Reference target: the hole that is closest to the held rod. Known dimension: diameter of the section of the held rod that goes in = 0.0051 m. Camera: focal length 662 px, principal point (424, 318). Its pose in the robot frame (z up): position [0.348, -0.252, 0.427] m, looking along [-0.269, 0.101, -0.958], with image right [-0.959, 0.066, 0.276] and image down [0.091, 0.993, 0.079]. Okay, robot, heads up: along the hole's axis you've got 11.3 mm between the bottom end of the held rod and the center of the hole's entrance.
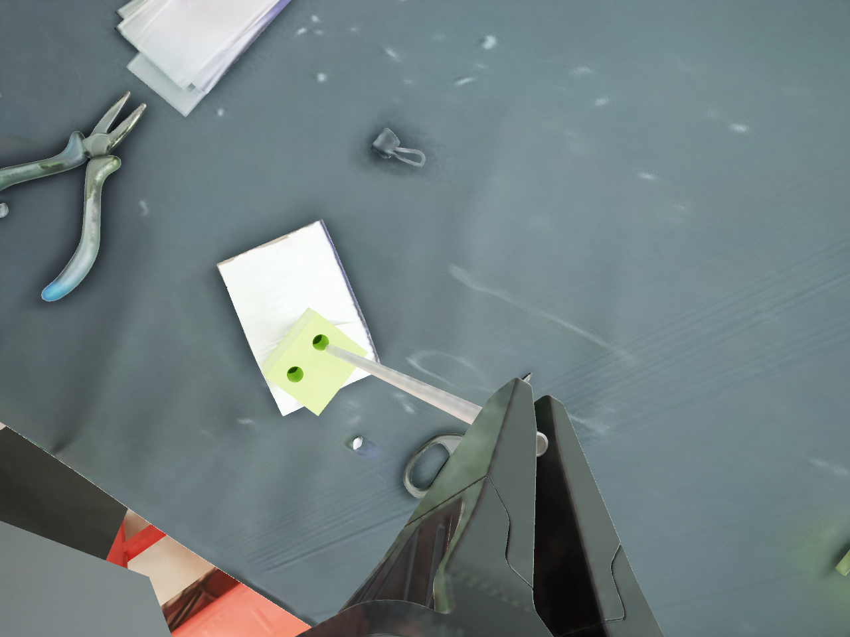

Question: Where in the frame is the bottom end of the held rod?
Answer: (329, 348)
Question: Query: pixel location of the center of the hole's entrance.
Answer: (320, 342)
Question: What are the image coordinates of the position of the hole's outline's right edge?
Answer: (329, 342)
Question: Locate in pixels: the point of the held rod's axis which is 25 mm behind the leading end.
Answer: (338, 353)
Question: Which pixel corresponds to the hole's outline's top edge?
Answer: (320, 334)
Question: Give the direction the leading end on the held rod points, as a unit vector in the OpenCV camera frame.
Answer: [-0.32, -0.04, 0.95]
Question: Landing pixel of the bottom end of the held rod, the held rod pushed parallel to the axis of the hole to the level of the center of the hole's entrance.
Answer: (326, 346)
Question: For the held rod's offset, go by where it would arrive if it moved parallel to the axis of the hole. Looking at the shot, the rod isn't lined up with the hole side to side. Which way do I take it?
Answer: Left
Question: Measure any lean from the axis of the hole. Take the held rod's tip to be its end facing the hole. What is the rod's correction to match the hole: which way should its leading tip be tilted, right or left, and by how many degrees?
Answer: Right, 3 degrees
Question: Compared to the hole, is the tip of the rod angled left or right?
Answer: Left.
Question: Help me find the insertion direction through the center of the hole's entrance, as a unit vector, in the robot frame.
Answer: [0.00, 0.00, -1.00]
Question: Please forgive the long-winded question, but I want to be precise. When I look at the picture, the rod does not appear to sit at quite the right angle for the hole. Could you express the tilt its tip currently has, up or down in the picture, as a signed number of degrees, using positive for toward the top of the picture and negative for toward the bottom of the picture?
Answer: -2°
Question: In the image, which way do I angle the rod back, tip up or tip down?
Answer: Tip up
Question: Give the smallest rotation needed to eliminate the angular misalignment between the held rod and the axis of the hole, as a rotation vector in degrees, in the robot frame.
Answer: [-2, 3, 0]
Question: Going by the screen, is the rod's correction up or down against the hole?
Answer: The correction is up on the screen.
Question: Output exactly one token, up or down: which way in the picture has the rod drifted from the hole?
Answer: down
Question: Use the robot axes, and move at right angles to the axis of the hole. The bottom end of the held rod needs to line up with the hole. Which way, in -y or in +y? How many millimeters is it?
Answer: -y, 2.4 mm
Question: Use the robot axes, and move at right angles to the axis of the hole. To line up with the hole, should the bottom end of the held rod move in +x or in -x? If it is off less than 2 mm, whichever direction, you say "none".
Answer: +x
